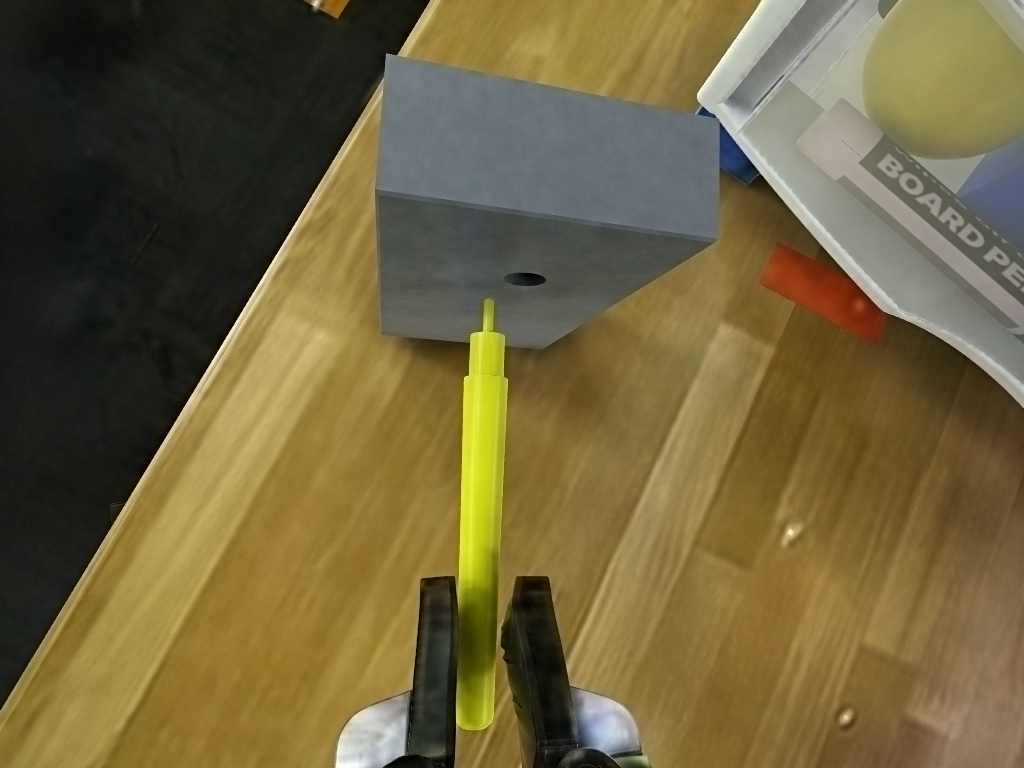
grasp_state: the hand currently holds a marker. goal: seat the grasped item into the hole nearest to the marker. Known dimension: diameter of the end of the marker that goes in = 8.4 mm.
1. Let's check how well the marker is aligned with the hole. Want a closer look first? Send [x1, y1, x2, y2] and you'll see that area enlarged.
[390, 240, 610, 460]
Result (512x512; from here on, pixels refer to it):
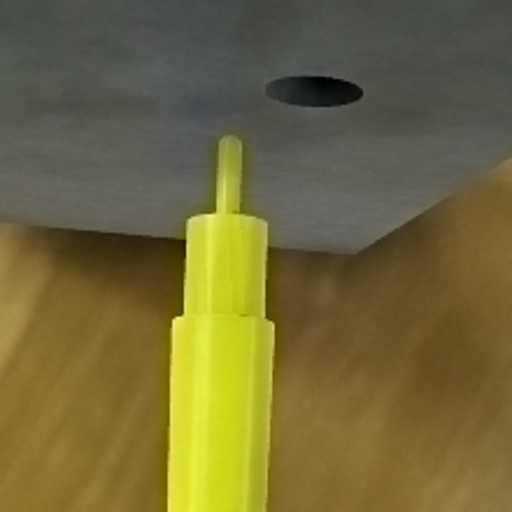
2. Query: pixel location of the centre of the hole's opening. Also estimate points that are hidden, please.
[313, 92]
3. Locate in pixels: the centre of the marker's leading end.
[230, 135]
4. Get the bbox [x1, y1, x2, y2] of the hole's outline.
[263, 75, 362, 107]
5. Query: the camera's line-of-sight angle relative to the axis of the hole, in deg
72
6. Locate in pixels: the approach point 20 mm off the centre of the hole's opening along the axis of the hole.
[304, 277]
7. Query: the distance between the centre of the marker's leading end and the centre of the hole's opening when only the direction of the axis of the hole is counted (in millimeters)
5
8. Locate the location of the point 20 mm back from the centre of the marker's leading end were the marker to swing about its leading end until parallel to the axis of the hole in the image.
[220, 319]
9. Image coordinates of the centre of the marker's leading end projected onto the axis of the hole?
[311, 134]
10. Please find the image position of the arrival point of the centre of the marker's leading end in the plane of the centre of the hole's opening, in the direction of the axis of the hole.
[232, 93]
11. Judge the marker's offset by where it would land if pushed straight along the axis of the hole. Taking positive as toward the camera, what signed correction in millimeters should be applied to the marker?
+2 mm
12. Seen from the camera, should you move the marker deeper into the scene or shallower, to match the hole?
Shallower
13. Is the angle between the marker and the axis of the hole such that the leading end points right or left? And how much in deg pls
1° left
